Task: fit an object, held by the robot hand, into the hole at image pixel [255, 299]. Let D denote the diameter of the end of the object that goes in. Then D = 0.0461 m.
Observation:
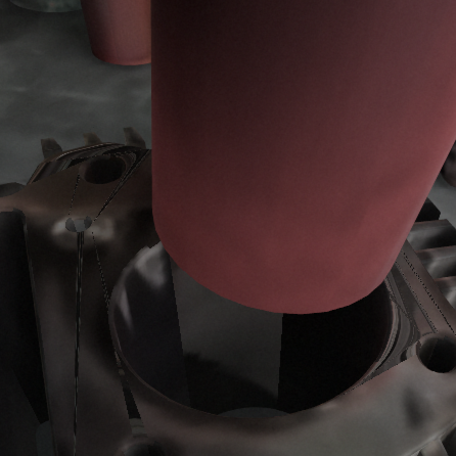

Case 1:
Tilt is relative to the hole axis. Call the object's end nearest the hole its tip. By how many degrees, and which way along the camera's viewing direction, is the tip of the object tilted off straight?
4° away from the camera
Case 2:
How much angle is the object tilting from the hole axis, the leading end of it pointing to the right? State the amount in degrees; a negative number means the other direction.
-8
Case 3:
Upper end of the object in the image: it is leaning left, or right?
right
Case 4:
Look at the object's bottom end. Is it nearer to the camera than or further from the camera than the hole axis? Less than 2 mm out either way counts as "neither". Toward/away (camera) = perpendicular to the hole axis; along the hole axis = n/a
further
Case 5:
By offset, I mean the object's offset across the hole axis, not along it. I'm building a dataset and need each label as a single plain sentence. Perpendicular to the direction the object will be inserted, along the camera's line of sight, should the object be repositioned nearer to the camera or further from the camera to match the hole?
It should be repositioned nearer to the camera.
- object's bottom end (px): (280, 216)
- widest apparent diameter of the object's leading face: 247 px
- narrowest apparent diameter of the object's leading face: 167 px
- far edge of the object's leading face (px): (282, 142)
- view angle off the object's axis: 48°
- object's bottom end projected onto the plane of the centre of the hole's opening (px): (279, 239)
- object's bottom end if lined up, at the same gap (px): (255, 276)
